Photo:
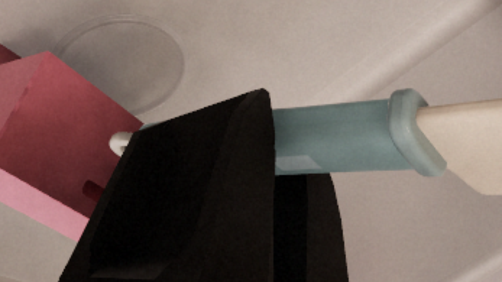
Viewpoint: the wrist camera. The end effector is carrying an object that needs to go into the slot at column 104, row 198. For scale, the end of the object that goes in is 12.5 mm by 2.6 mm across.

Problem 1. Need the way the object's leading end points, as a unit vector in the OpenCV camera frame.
[-0.78, 0.18, 0.60]
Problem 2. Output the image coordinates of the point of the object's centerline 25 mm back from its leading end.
(198, 145)
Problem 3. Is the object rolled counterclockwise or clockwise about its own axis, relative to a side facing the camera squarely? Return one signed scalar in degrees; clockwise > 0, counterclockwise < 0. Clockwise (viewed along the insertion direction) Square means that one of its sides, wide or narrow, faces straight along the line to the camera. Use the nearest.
31
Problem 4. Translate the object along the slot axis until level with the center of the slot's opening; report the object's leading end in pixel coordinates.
(107, 151)
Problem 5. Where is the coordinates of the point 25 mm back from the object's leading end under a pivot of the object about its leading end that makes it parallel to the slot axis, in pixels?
(198, 143)
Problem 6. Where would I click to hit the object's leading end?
(118, 150)
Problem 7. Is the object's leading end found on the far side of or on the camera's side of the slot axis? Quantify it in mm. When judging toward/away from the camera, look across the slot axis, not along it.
0.4 mm to the far side
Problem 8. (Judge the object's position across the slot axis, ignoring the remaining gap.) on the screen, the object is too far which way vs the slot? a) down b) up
b
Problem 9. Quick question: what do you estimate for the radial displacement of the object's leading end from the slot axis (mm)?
10.4
